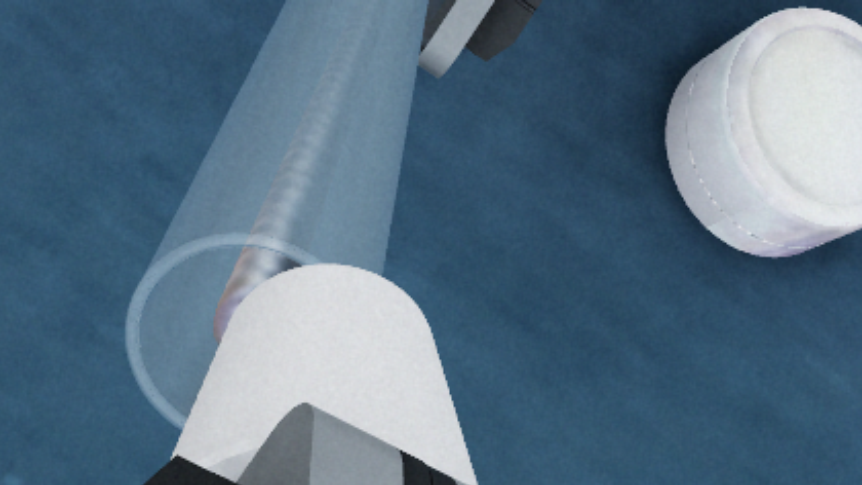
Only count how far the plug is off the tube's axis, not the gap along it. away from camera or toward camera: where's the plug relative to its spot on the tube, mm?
toward camera, 11 mm

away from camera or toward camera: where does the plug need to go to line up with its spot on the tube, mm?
away from camera, 11 mm

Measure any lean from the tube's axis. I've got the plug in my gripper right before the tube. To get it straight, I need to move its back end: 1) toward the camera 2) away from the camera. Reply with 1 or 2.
1

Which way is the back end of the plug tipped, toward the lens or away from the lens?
Away from the lens

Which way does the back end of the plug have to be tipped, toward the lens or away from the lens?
Toward the lens

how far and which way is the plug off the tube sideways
6 mm right

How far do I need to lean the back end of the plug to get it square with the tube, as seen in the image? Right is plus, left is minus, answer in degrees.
-4°

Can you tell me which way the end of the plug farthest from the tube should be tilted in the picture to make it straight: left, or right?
Left

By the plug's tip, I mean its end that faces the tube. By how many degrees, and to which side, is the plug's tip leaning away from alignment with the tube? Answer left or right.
4 degrees, left
